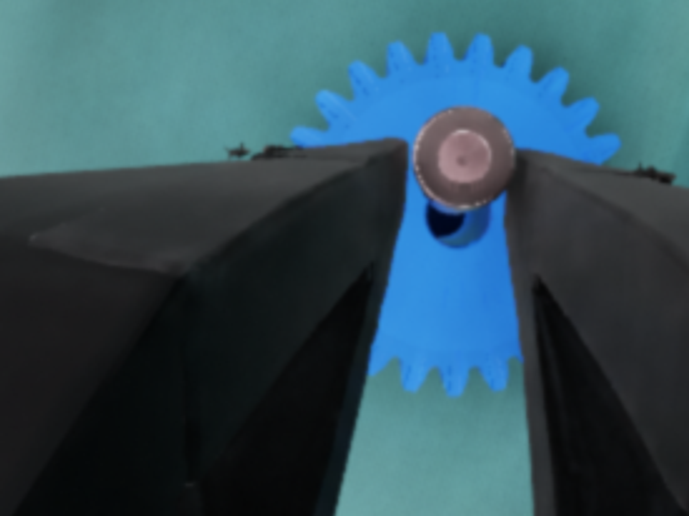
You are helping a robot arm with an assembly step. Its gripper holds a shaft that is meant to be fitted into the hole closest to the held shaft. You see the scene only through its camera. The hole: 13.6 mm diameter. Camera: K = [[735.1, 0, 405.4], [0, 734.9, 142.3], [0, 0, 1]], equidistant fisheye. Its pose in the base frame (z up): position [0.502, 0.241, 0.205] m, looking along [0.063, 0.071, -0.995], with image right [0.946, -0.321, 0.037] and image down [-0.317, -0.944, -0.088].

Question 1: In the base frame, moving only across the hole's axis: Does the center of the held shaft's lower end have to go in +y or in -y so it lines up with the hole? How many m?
-y, 0.0072 m

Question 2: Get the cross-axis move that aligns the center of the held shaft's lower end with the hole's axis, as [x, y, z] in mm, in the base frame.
[1.4, -7.2, 0.0]

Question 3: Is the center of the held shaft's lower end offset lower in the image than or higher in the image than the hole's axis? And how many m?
higher, 0.0064 m

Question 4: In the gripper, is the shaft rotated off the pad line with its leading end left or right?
left

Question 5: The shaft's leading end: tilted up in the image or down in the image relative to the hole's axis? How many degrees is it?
down, 1°

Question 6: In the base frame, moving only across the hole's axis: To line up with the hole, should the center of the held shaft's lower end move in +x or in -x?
+x

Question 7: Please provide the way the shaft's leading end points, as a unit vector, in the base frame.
[0.07, -0.04, -1.00]

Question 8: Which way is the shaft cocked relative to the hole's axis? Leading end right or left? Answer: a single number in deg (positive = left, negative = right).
-5

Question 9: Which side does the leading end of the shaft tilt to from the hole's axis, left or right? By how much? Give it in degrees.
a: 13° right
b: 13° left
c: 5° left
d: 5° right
d
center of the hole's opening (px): (458, 214)
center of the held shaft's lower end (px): (454, 180)
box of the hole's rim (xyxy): [427, 183, 489, 245]
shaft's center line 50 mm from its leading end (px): (464, 157)
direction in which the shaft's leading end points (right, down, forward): [0.04, 0.10, 0.99]

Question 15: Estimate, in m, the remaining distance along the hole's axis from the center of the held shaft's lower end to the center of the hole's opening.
Unclear when looking along the axis: probably 0.0210 to 0.0380 m. A look from the side would help.
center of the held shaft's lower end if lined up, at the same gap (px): (474, 215)
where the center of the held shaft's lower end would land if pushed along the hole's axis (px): (441, 185)
